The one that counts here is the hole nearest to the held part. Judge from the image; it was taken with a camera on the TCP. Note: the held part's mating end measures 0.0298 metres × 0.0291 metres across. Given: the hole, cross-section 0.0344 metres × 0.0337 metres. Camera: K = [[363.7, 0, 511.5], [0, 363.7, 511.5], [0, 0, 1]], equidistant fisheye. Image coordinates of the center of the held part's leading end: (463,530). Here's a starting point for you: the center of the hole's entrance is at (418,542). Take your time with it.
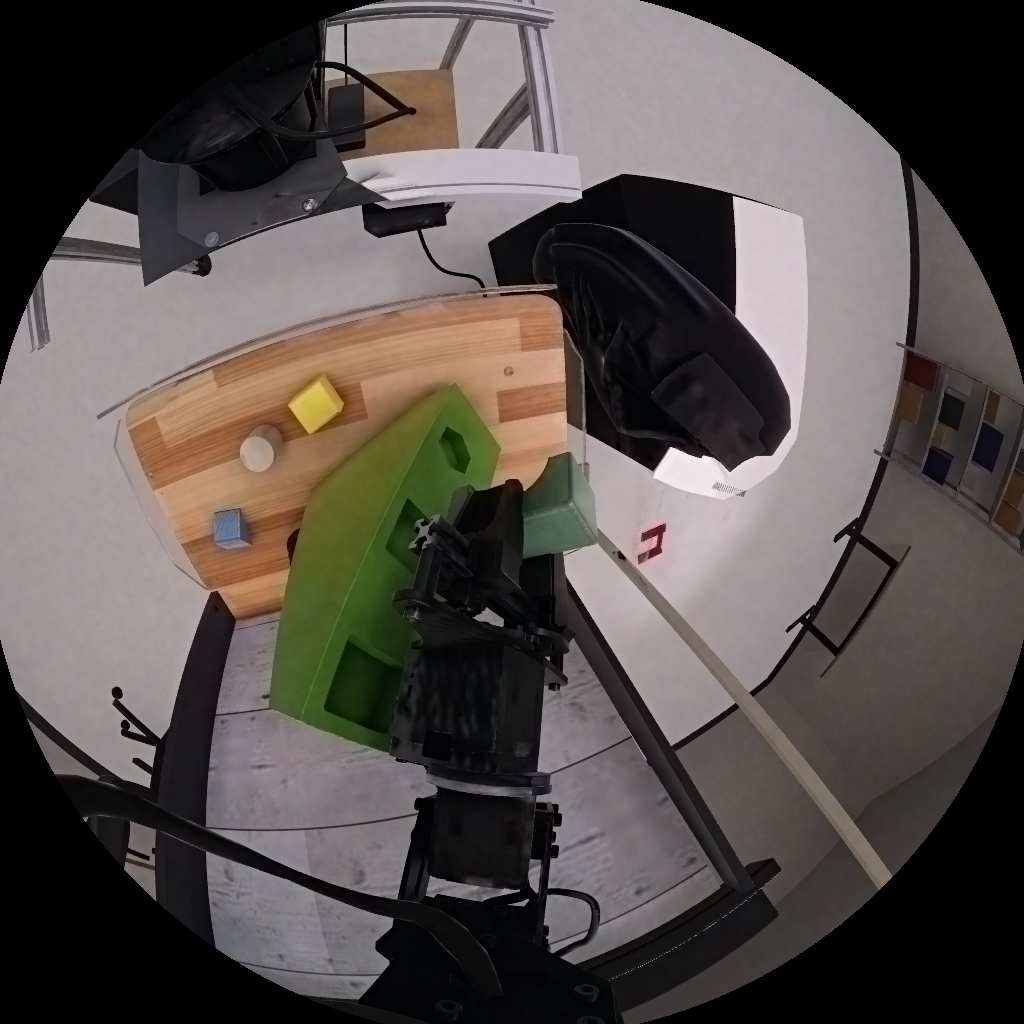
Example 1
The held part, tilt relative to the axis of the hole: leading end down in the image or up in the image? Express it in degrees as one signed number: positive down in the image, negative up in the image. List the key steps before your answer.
Leading end at (463,530)
50 mm back along its center line: (559,503)
If it were straight, that would be at (559,504)
The difference has a component of 0.7 px up in the image
At about 2.38 px/mm, that's 0.7 / 2.38 = 0.3 mm
Its rear end leans asin(0.3 / 50) = 0° that way
=> 0
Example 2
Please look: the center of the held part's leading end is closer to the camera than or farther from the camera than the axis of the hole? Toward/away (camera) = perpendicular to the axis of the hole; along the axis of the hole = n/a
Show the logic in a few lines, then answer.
Leading end at (463,530), hole at (418,542)
Gap along the axis ≈ 26.2 mm
Pushed straight in, it lands at (424,540)
Its miss has a component of 6.2 px farther from the camera
Scale that way ≈ 1.27 px/mm
Offset = 6.2 / 1.27 = 4.9 mm
=> farther
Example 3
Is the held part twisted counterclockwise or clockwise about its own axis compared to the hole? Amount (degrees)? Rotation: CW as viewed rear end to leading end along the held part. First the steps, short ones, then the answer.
Across its leading end, its midline runs from (458,555) to (468,507)
Matched to the hole, that would run from (457,553) to (470,508)
So it's rolled about 5° counterclockwise
=> 5° counterclockwise
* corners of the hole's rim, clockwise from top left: (407,497), (446,537), (429,588), (384,548)
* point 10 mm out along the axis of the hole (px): (432,538)
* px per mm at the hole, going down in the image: 2.0
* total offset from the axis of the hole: 4.9 mm
